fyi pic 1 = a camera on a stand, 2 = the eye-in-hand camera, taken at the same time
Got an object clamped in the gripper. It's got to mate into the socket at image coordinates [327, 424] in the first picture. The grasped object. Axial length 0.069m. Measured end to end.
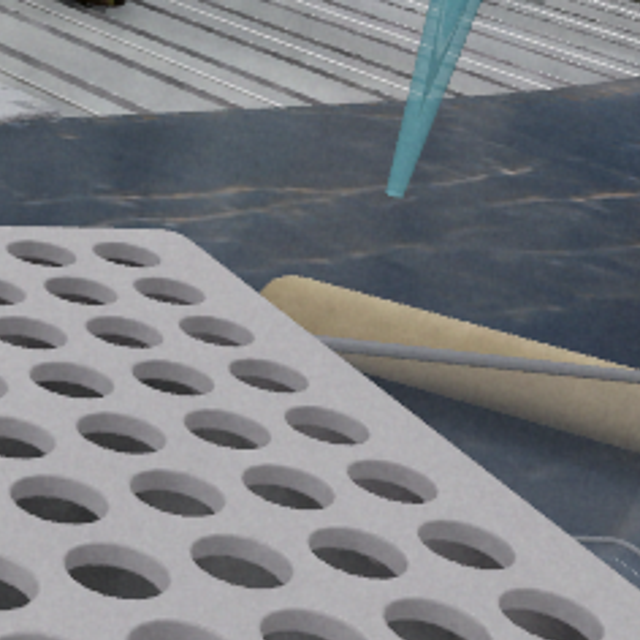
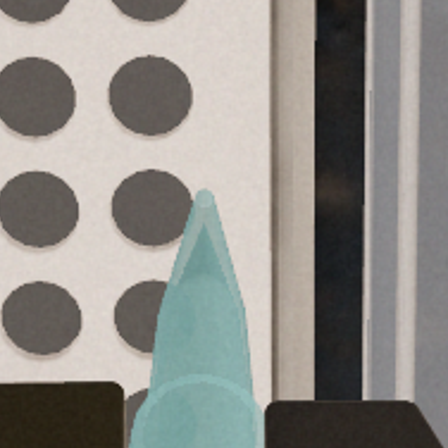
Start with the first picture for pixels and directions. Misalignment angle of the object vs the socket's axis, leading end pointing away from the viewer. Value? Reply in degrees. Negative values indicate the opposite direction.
1.6
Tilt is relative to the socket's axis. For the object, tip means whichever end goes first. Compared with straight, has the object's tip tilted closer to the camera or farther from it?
Farther from the camera.
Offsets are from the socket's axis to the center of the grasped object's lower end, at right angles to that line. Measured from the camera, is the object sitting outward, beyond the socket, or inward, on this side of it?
Outward
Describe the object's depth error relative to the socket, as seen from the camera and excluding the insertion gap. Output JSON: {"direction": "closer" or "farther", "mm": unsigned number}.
{"direction": "farther", "mm": 7.8}
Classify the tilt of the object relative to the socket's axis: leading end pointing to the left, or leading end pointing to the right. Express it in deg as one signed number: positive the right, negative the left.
-0.9
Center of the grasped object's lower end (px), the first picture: x=394, y=194
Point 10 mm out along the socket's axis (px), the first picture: x=357, y=322
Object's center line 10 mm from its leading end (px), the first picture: x=429, y=82
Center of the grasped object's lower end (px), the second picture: x=204, y=198
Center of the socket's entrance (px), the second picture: x=152, y=211
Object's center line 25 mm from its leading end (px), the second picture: x=202, y=291
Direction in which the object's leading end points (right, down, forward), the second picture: [0.01, -0.32, 0.95]
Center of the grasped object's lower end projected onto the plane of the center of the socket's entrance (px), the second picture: x=204, y=146
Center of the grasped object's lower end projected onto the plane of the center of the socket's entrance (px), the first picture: x=336, y=394
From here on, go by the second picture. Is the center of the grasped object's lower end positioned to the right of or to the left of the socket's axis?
Right
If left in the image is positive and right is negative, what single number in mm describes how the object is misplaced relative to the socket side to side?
-4.8 mm
